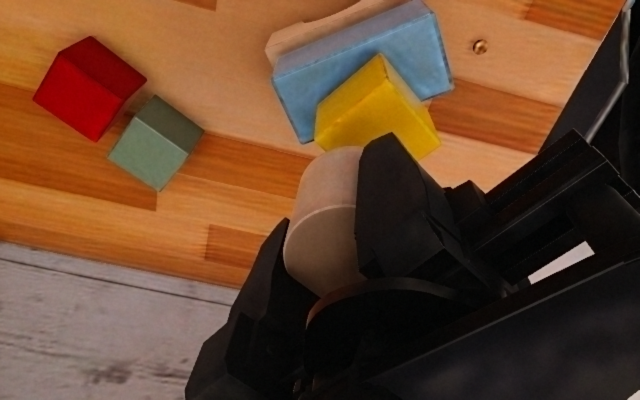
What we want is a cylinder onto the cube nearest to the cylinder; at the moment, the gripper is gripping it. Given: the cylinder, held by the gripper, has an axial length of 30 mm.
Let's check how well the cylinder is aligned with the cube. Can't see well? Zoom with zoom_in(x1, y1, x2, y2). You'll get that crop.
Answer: zoom_in(190, 20, 460, 290)
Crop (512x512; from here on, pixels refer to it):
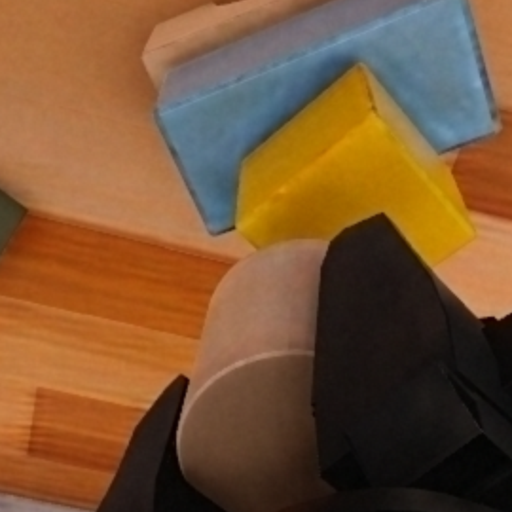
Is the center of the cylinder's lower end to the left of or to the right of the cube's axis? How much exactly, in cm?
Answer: 0.92 cm left
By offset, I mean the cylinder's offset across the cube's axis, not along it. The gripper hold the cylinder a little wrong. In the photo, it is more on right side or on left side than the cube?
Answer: Left side
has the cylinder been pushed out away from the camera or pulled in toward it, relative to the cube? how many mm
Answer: pushed out away from the camera, 3.6 mm
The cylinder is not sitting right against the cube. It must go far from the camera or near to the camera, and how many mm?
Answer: Near to the camera, by 3.6 mm.
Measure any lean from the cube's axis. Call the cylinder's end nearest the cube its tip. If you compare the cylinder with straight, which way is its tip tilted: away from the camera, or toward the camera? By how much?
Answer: Away from the camera, 2.4 degrees
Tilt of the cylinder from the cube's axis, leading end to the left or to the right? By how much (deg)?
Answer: 2.0 degrees right
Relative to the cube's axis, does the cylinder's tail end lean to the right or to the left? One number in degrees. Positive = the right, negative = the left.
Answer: -2.0
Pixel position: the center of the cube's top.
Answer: [356, 233]
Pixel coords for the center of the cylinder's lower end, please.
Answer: [306, 326]
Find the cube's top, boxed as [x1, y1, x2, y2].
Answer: [231, 111, 481, 337]
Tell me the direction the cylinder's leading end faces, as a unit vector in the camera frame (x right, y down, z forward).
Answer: [0.08, -0.52, 0.85]
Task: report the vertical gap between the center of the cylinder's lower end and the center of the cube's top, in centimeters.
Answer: 2.14
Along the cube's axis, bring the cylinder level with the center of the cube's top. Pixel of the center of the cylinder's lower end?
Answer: [303, 258]
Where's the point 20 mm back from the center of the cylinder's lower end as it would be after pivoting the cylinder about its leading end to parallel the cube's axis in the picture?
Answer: [309, 410]
